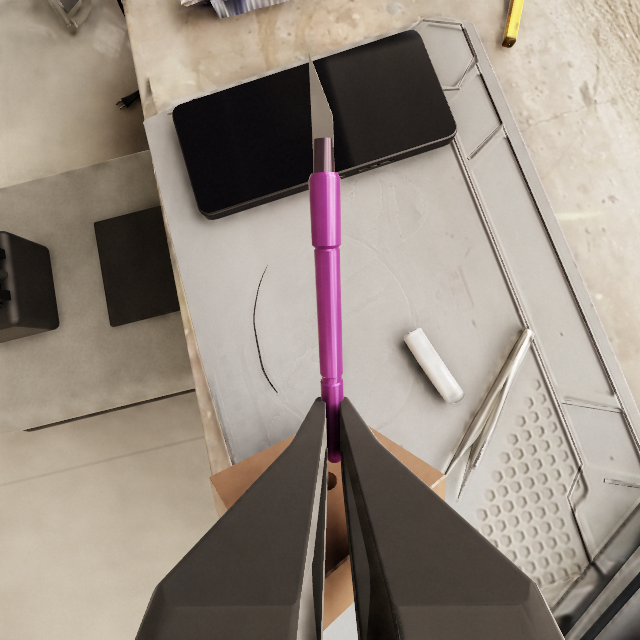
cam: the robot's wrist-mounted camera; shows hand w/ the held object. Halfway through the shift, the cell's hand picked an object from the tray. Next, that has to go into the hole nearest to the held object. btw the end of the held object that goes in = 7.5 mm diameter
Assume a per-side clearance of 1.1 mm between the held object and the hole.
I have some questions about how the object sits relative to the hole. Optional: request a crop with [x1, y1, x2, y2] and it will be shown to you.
[260, 380, 400, 520]
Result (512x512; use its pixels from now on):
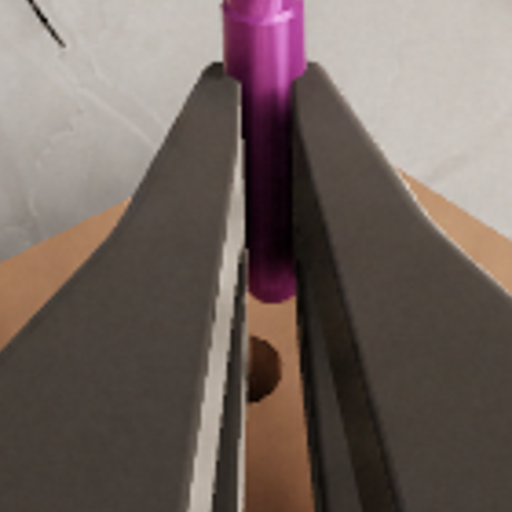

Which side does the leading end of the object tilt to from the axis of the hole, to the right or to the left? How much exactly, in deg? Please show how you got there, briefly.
Leading end at (272, 284)
30 mm back along its center line: (263, 17)
If it were straight, that would be at (255, 12)
The difference has a component of 6.8 px to the right
At about 11.01 px/mm, that's 6.8 / 11.01 = 0.6 mm
Its back end leans asin(0.6 / 30) = 1° that way, so its leading end points to the left
=> 1° left

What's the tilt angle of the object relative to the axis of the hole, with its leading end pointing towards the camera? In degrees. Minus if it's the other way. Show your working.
Leading end at (272, 284)
30 mm back along its center line: (263, 17)
If it were straight, that would be at (255, 12)
The difference has a component of 5.0 px nearer to the camera
At about 5.37 px/mm, that's 5.0 / 5.37 = 0.9 mm
Its back end leans asin(0.9 / 30) = 2° that way, so its leading end points further from the camera
=> -2

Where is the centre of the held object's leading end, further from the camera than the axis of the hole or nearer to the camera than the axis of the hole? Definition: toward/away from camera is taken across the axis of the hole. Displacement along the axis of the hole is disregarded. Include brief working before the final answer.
Leading end at (272, 284), hole at (236, 368)
Gap along the axis ≈ 12.6 mm
Pushed straight in, it lands at (279, 386)
Its miss has a component of 21.2 px nearer to the camera
Scale that way ≈ 7.56 px/mm
Offset = 21.2 / 7.56 = 2.8 mm
=> nearer

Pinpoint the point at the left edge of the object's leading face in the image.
(236, 286)

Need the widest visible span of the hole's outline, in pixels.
95

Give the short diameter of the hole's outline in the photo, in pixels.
72

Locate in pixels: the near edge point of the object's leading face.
(275, 311)

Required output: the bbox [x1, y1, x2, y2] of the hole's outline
[189, 333, 283, 406]

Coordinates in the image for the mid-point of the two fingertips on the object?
(264, 109)

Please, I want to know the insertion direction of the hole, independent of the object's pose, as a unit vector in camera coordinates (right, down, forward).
[0.07, 0.95, 0.30]

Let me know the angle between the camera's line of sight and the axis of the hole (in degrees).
46

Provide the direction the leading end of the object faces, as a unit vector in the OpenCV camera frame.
[0.04, 0.94, 0.33]
